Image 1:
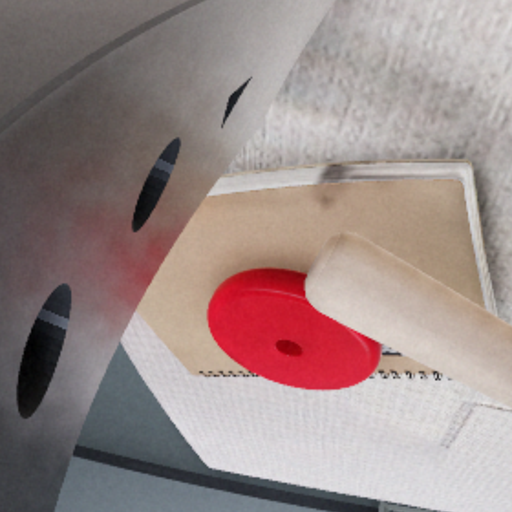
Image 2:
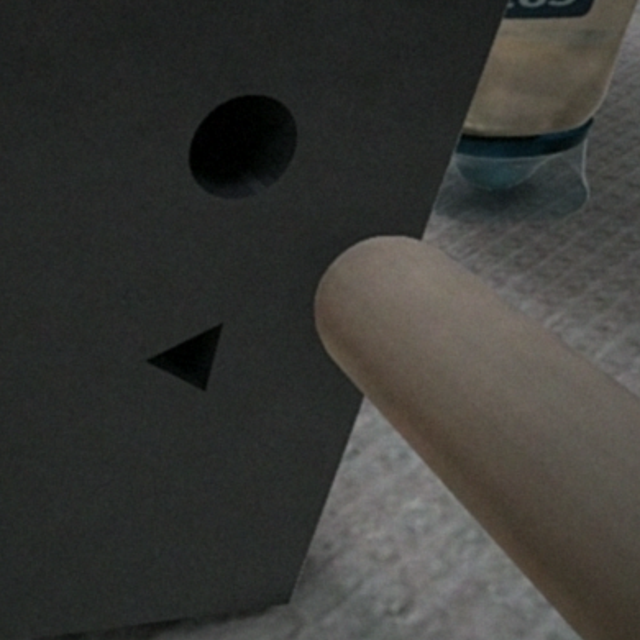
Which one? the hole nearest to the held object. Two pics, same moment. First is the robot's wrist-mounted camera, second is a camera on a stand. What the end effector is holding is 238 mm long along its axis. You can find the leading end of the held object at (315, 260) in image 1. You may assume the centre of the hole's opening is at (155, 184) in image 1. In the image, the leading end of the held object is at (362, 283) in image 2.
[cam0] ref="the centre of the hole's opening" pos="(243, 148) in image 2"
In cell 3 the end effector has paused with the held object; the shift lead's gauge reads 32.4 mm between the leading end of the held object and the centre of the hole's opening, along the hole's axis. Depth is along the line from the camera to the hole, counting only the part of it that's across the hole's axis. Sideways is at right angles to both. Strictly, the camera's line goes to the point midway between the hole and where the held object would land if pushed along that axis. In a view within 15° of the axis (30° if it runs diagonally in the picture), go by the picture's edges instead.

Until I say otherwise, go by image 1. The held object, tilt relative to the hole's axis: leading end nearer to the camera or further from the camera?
further
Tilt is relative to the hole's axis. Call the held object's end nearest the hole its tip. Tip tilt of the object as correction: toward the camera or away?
As correction, the tip should be tilted 2° toward the camera.
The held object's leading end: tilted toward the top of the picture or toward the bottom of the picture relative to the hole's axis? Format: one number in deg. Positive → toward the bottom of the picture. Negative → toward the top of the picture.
-2
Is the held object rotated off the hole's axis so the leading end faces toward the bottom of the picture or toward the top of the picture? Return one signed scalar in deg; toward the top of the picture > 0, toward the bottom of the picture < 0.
2
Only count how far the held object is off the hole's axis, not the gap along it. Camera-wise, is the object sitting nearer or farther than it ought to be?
farther
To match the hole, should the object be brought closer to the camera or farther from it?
Closer
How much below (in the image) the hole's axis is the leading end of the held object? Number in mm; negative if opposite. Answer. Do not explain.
0.2
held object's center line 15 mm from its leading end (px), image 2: (458, 368)
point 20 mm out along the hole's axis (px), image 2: (316, 215)
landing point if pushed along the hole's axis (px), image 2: (232, 157)
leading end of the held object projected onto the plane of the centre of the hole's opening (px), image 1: (157, 187)
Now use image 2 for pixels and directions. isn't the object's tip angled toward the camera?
no
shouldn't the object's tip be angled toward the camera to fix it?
yes
